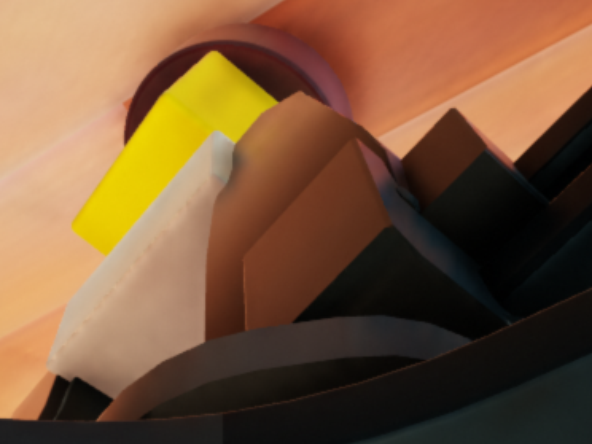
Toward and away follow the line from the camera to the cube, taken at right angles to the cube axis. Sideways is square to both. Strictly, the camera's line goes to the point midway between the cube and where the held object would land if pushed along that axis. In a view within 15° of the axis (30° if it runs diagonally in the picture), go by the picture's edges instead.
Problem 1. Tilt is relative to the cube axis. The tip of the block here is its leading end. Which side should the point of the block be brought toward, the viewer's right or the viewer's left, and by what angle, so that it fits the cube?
The viewer's right, 11°

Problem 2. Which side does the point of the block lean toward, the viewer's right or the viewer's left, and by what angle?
The viewer's left, 11°

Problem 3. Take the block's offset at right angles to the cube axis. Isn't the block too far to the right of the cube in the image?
Yes

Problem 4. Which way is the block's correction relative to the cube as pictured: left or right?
Left

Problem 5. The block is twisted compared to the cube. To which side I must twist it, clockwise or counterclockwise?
Counterclockwise

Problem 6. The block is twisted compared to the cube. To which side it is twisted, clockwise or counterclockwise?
Clockwise

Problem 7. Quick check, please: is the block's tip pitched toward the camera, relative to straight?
No

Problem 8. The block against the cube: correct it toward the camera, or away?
away

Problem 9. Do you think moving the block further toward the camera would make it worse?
Yes
